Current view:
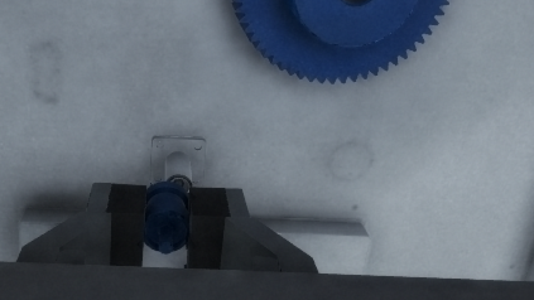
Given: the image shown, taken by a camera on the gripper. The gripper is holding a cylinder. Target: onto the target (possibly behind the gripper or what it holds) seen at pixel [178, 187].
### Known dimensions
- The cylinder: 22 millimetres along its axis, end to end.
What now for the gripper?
Move the cylinder 0.004 m right and 0.002 m to the near side. Then push it straight on.
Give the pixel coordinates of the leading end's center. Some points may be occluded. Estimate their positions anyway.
(165, 202)
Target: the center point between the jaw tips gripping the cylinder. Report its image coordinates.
(166, 205)
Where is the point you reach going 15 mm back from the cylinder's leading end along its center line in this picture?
(165, 232)
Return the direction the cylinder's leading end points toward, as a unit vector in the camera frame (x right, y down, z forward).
[-0.03, -0.31, 0.95]
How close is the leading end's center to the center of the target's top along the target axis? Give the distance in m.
0.005 m
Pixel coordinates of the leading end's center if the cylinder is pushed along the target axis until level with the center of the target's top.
(165, 193)
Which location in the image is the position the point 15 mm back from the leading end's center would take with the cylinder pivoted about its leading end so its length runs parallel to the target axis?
(165, 233)
